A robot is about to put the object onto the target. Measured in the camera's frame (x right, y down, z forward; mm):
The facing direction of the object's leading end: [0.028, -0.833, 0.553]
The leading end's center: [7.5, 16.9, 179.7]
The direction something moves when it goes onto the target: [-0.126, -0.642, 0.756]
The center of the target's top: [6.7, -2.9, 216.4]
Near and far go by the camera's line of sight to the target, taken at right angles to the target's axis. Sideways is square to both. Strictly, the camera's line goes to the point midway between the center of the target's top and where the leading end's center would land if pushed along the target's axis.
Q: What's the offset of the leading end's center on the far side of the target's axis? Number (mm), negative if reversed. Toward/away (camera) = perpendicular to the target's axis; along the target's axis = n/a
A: -9.3
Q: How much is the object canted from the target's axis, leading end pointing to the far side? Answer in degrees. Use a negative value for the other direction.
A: -14
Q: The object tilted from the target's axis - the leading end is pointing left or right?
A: right
